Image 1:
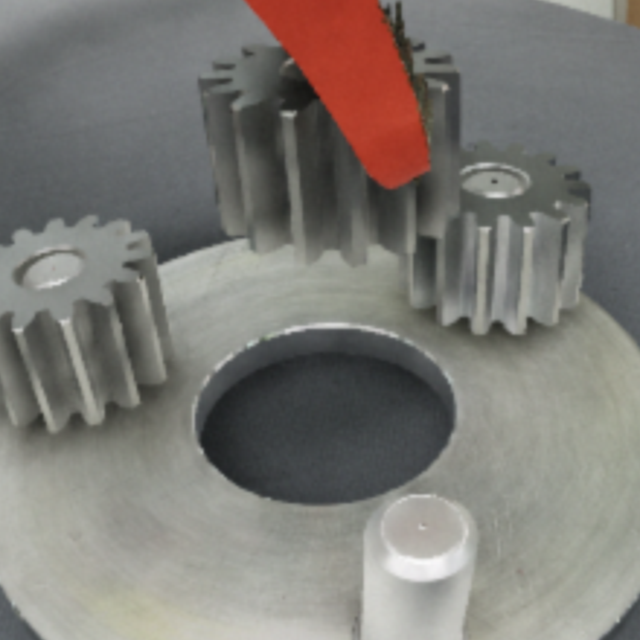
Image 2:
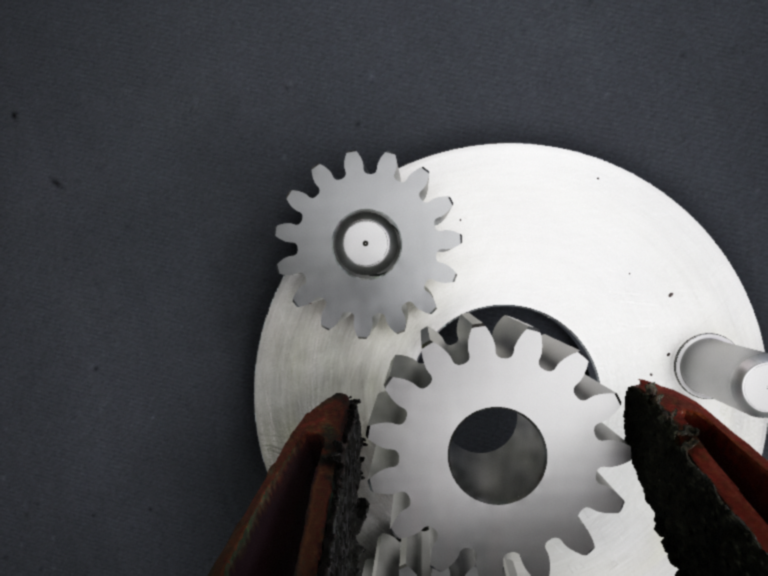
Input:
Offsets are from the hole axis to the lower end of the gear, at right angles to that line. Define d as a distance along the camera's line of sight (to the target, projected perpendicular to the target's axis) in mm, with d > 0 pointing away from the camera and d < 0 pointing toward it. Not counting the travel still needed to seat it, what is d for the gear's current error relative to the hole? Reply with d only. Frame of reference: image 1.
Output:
10.6

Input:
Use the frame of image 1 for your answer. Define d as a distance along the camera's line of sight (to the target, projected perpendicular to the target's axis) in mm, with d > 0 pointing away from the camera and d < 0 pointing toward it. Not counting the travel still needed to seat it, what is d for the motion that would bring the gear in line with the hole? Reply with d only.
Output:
-10.6

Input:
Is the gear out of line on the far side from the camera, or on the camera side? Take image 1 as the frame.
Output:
On the far side from the camera, 10.6 mm.

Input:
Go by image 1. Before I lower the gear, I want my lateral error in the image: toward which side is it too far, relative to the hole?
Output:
The right.

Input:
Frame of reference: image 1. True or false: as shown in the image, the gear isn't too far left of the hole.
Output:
True
